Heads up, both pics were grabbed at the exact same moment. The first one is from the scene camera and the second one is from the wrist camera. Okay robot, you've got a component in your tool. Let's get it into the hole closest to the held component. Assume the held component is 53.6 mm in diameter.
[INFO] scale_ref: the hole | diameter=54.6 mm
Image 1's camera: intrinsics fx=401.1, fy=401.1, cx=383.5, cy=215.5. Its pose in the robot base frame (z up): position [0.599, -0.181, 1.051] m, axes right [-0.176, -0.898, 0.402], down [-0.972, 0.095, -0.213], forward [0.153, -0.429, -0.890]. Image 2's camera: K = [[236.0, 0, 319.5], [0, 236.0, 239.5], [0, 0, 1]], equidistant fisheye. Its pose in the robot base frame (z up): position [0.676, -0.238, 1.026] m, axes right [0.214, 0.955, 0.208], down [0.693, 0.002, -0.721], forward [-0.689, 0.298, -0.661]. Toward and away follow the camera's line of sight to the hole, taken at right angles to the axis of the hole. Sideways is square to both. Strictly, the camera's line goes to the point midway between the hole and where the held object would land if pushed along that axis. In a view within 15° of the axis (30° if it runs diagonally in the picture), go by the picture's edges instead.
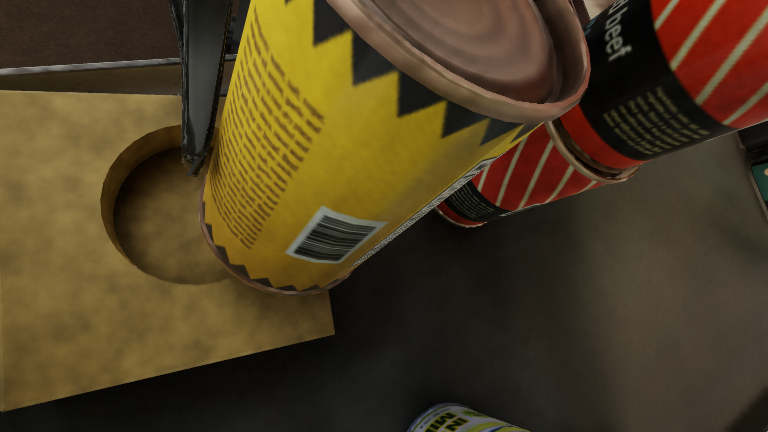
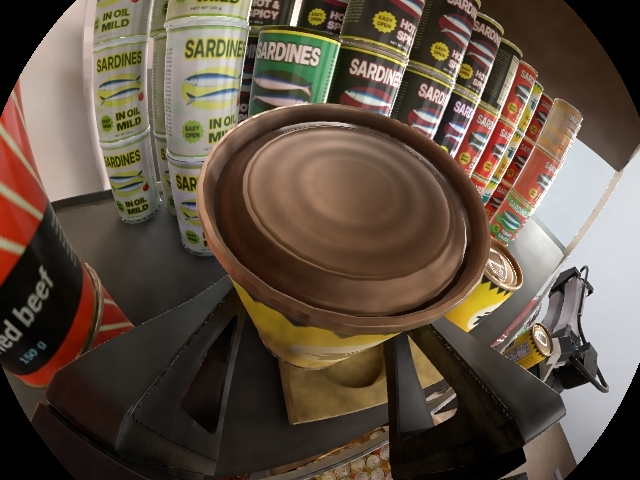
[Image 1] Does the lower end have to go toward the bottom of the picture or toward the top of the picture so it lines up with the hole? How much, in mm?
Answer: up, 5.4 mm

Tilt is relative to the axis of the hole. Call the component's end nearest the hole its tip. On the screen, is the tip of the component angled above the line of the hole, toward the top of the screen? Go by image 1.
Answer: No

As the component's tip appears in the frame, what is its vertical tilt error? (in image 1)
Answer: Tip tilted down

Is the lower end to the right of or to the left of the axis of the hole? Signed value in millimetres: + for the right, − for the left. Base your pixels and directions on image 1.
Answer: 27.1

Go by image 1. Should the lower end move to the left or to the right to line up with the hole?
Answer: left

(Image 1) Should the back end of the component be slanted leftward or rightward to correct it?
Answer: It should be slanted leftward.

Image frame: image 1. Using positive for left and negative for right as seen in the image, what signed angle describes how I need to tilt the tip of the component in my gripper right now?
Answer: -5°

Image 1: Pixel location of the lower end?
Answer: (291, 213)

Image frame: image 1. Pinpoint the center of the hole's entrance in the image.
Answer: (199, 201)

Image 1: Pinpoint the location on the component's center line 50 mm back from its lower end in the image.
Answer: (356, 116)

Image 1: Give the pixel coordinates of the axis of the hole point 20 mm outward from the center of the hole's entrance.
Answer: (199, 184)

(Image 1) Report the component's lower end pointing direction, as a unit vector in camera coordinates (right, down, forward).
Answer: [-0.47, 0.42, 0.78]

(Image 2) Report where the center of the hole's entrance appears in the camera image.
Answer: (353, 341)

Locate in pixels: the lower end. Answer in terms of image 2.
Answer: (311, 314)

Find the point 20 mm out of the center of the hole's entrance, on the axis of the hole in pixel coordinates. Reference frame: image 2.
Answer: (366, 325)

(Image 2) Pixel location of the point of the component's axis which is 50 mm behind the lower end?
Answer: (327, 267)

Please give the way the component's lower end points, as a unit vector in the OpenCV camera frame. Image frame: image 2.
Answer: [-0.13, 0.56, 0.82]

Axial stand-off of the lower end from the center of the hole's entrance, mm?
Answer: 17.7 mm

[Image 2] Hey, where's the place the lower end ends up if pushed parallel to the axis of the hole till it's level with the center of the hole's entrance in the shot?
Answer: (305, 330)

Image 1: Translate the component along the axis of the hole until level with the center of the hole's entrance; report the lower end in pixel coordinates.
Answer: (281, 224)

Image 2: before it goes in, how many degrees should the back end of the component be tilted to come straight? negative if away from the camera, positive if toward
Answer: -14°

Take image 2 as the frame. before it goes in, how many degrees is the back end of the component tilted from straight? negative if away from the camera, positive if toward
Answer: +14°
